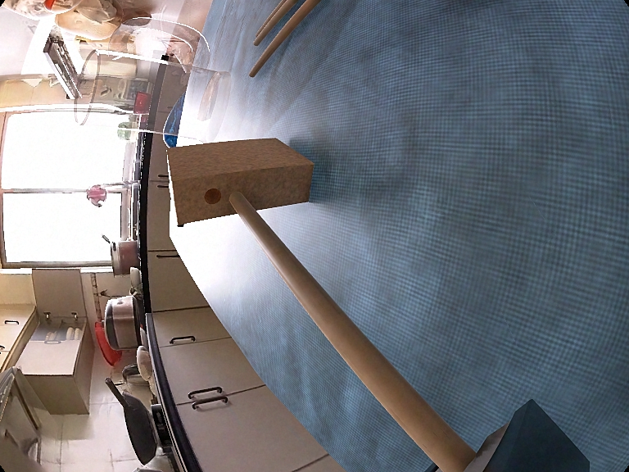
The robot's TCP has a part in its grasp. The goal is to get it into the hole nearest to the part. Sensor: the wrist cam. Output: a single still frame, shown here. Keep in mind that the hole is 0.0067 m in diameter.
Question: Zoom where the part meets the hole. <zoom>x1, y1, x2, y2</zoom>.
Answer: <zoom>180, 150, 280, 250</zoom>
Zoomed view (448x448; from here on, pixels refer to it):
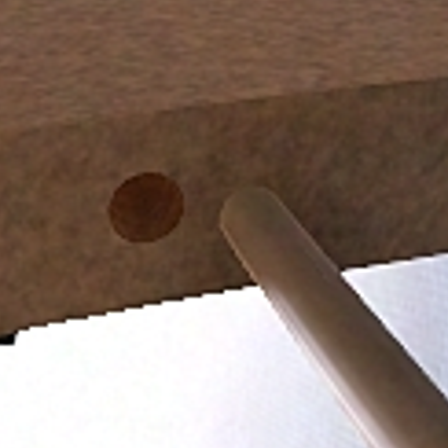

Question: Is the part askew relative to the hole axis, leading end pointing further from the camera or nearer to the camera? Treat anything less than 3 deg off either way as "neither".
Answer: neither

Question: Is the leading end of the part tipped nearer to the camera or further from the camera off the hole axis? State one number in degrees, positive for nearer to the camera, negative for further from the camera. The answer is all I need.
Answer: 2

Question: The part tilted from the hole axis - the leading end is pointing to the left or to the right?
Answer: Left

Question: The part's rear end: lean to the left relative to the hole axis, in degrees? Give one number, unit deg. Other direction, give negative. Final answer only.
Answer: -2

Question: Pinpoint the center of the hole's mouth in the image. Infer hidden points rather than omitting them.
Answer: (146, 208)

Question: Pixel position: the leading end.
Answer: (247, 211)

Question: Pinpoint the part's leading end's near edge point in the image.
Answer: (234, 187)

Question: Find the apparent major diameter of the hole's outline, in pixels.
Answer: 79

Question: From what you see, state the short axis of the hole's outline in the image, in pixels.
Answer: 68

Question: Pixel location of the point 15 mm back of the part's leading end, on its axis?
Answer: (317, 306)

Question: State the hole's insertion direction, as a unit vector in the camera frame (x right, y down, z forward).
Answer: [-0.51, -0.55, 0.66]

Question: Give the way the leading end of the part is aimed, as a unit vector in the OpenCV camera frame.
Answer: [-0.55, -0.55, 0.63]

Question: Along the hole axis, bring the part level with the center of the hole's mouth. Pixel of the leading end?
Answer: (225, 177)

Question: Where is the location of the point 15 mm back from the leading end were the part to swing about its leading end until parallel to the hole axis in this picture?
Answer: (307, 305)

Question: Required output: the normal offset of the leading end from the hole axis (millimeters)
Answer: 7.3
